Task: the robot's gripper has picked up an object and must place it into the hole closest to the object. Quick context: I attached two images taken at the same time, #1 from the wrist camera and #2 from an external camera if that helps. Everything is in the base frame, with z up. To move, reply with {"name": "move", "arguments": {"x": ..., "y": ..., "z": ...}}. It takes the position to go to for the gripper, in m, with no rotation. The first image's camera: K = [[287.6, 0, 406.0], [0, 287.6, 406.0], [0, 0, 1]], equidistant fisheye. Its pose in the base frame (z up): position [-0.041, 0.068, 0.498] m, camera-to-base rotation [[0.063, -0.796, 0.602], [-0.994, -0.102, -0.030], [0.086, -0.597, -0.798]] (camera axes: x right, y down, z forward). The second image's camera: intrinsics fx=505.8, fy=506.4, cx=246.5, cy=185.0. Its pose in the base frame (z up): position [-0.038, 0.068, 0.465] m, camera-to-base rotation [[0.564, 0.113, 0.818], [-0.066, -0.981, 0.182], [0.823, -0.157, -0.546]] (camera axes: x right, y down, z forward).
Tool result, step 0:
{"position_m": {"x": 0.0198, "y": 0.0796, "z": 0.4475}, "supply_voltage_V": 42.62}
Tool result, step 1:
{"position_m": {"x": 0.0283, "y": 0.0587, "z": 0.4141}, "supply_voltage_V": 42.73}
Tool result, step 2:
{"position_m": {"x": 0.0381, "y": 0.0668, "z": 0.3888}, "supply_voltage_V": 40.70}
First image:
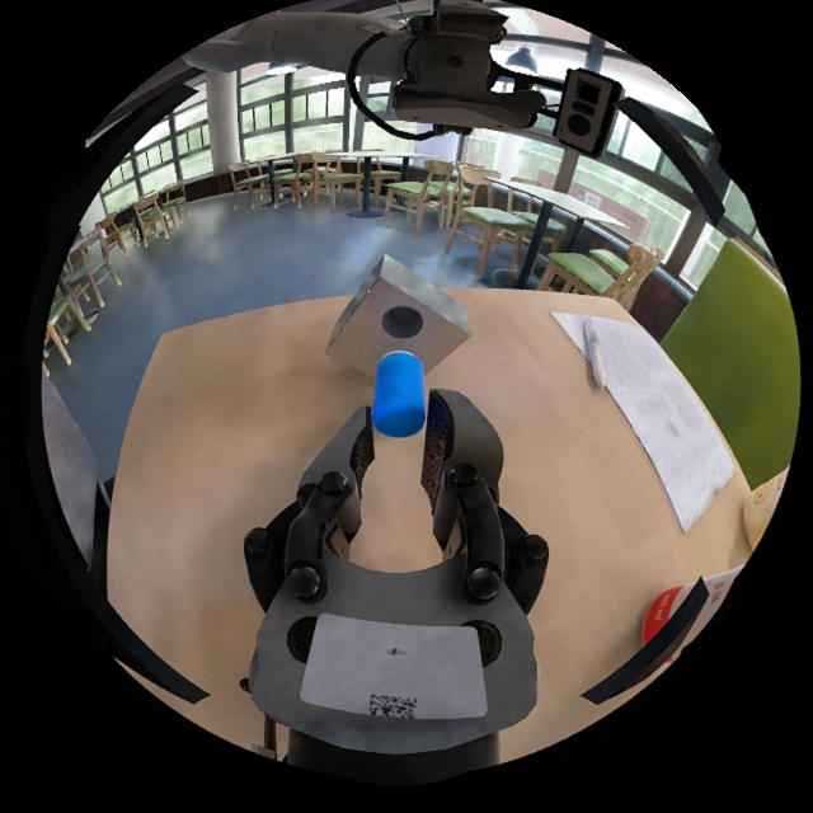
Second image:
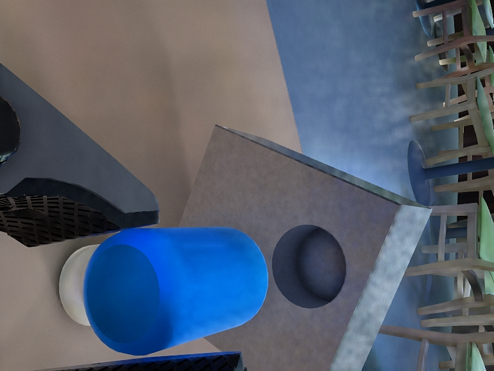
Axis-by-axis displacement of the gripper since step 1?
{"x": 0.0098, "y": 0.0081, "z": -0.0253}

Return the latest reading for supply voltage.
40.70 V

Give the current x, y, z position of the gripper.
{"x": 0.0381, "y": 0.0668, "z": 0.3888}

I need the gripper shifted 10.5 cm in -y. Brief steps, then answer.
Now at {"x": 0.0381, "y": 0.0668, "z": 0.3888}
Move by {"x": 0.0000, "y": -0.1050, "z": 0.0000}
x: 0.0381 + 0.0000 = 0.0381
y: 0.0668 - 0.1050 = -0.0382
z: 0.3888 + 0.0000 = 0.3888
=> {"name": "move", "arguments": {"x": 0.0381, "y": -0.0382, "z": 0.3888}}
